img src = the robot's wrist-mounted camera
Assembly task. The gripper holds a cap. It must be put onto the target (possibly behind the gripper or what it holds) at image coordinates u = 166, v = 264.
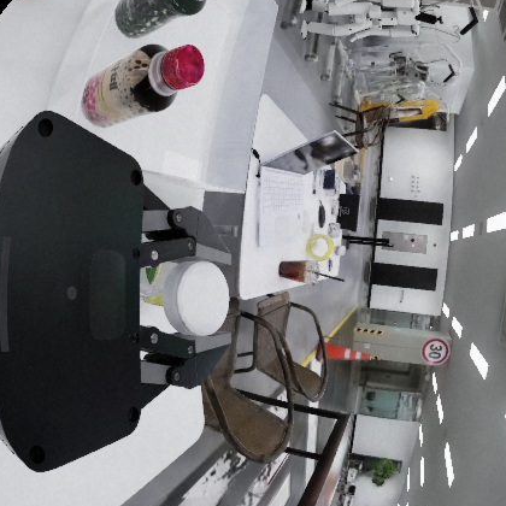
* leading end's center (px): (190, 298)
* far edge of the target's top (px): (185, 269)
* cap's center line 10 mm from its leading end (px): (203, 298)
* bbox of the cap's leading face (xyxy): [162, 261, 215, 335]
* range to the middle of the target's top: 17.3 cm
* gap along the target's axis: 18.4 mm
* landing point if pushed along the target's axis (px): (167, 293)
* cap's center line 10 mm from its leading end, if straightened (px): (205, 300)
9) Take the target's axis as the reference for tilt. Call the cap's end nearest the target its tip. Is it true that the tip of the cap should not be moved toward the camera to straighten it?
No
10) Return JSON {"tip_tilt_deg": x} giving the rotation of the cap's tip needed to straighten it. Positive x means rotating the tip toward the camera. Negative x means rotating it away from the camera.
{"tip_tilt_deg": 9}
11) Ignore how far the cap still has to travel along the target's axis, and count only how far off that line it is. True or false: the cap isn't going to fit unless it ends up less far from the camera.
True
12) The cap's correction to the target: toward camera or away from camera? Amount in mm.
Toward camera, 4.5 mm.
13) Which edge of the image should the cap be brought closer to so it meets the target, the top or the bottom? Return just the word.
top
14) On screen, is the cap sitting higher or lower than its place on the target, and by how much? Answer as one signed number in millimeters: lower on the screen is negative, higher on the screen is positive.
-15.6 mm
